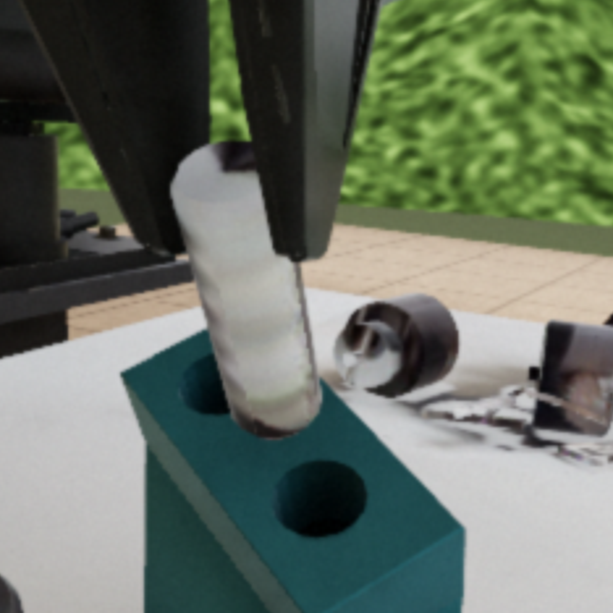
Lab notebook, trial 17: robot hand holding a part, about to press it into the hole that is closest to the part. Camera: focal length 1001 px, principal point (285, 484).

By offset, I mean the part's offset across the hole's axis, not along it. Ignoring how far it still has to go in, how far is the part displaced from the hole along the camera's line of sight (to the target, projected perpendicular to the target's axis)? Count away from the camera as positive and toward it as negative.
+2 mm

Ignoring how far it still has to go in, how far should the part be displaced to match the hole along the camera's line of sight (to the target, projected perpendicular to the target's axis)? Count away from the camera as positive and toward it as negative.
-2 mm

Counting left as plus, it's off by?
3 mm

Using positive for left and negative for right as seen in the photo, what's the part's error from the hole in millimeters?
+3 mm
